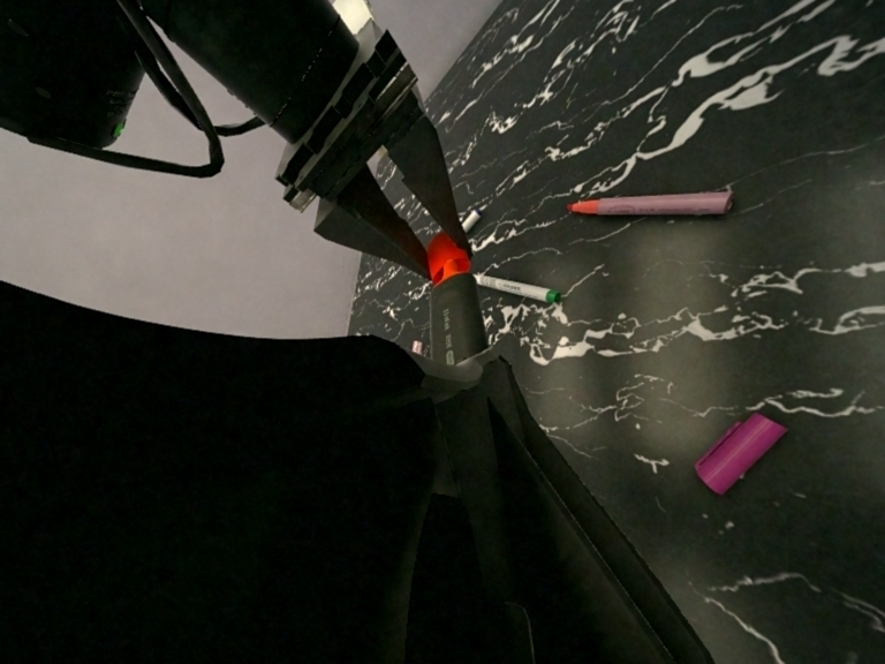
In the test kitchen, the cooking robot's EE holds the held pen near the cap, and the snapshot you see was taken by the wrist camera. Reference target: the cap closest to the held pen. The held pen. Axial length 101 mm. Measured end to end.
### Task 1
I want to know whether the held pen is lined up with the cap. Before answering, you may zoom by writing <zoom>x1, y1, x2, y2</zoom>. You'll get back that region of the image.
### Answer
<zoom>380, 180, 500, 300</zoom>
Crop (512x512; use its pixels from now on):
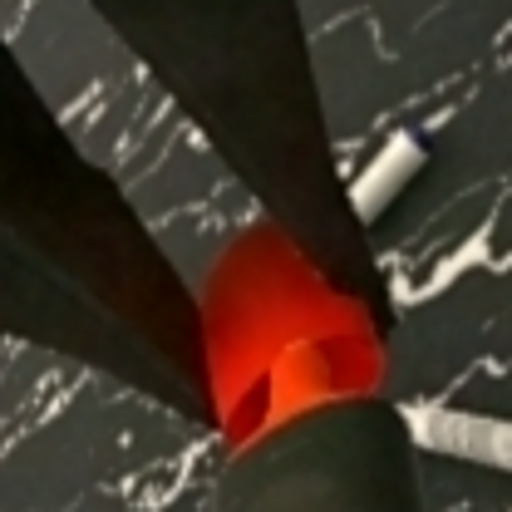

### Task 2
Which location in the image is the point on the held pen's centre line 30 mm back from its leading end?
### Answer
(310, 486)

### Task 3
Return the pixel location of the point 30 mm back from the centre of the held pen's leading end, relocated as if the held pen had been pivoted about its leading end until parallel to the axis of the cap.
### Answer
(344, 503)

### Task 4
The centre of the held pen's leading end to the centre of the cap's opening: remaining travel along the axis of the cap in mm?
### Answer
1.2 mm

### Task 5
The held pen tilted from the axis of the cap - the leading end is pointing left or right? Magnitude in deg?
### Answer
Right, 6.3°

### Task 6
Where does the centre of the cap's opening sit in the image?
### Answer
(302, 399)

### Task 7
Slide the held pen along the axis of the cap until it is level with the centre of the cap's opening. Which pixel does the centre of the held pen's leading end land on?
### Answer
(295, 337)

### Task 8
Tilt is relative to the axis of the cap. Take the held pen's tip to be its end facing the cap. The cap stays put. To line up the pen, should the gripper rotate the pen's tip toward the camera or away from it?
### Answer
Rotate the tip 8.1° toward the camera.

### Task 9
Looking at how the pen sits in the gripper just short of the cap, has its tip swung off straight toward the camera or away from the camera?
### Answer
Its tip has swung 8.1° away from the camera.

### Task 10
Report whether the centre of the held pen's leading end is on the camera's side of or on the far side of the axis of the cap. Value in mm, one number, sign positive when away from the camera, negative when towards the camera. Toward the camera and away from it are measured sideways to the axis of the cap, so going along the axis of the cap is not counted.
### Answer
-11.5

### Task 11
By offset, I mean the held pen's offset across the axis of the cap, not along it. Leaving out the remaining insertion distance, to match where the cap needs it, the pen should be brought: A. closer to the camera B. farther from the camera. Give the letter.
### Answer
B
